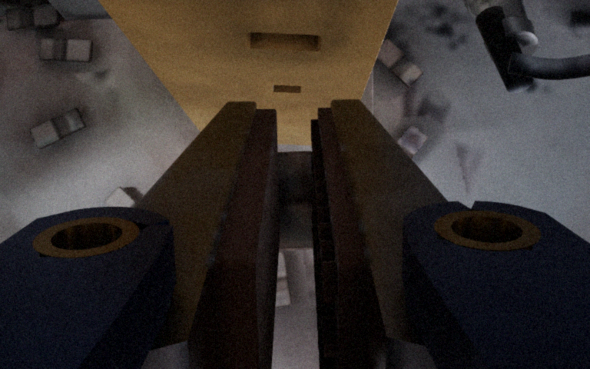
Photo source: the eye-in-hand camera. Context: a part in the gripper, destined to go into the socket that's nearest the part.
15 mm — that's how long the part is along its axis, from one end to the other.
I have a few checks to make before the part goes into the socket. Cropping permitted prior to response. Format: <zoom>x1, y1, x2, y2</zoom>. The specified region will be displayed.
<zoom>70, 0, 420, 350</zoom>
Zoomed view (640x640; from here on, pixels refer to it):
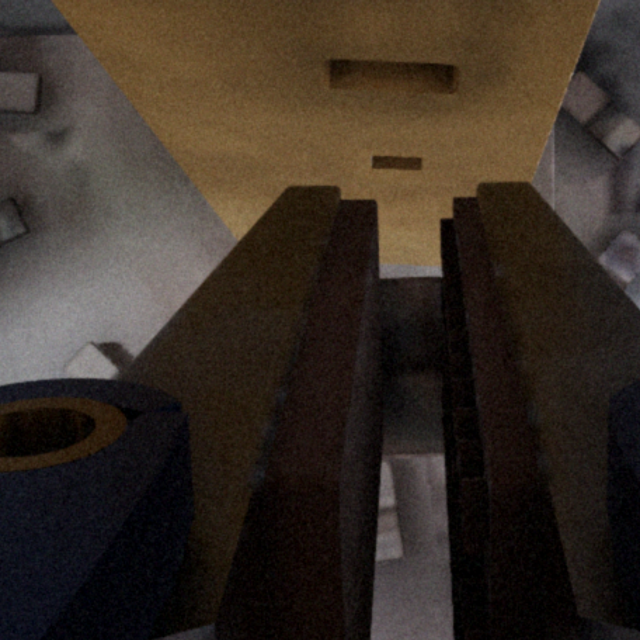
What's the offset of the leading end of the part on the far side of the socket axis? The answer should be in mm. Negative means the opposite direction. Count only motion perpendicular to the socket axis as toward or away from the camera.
2.9
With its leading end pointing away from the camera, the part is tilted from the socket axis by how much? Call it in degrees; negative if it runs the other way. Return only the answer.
0.9
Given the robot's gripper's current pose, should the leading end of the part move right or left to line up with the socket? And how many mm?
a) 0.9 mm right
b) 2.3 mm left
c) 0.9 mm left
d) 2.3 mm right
b
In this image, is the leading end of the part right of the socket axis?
Yes
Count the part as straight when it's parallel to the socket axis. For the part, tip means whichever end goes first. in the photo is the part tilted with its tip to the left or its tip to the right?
left
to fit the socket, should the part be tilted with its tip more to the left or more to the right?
right
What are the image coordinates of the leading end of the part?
(407, 278)
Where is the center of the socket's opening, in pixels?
(389, 76)
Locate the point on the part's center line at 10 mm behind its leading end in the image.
(411, 394)
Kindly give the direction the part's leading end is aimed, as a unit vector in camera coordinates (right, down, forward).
[-0.04, -0.99, 0.13]
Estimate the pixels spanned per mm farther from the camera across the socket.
3.8
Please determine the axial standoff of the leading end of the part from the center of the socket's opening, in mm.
17.0
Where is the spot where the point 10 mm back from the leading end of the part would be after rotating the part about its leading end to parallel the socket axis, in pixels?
(401, 394)
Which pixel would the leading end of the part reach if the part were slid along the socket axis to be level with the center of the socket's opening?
(416, 88)
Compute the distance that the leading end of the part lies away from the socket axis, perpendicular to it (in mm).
3.7
